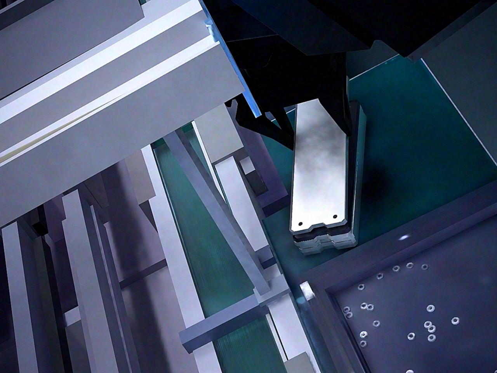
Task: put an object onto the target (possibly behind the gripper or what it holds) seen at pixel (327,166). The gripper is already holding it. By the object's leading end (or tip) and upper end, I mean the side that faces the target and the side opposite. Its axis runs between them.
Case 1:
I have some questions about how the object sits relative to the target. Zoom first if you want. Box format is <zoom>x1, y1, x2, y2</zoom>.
<zoom>187, 20, 497, 330</zoom>
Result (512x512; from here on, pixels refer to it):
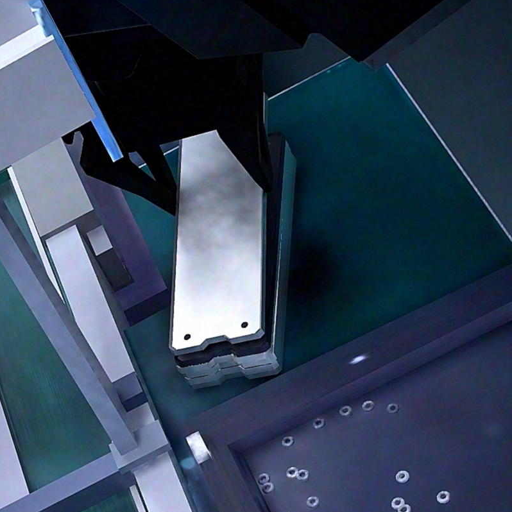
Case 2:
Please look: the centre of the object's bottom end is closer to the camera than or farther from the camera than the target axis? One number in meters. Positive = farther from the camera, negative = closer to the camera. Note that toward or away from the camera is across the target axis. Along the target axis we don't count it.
-0.0005
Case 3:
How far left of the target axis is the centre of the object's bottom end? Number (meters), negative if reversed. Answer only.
-0.0006
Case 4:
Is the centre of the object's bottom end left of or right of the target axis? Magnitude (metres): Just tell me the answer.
right, 0.0006 m
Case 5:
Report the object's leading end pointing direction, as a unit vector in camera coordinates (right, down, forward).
[0.43, 0.55, 0.71]
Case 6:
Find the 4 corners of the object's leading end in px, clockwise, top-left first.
[183, 115], [268, 93], [264, 337], [171, 356]
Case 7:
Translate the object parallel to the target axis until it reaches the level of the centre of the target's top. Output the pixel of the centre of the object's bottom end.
[232, 242]
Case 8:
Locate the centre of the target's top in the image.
[231, 242]
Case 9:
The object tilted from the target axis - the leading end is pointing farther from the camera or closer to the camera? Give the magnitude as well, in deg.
farther, 6.9 deg
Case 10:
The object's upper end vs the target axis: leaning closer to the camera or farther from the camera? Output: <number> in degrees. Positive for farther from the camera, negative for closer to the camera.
-6.9
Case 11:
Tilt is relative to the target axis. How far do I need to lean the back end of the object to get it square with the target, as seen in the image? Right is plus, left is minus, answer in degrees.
4.6°
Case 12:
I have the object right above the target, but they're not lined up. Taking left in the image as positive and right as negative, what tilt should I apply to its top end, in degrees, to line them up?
-4.6°
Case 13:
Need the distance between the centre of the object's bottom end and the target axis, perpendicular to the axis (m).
0.0008 m
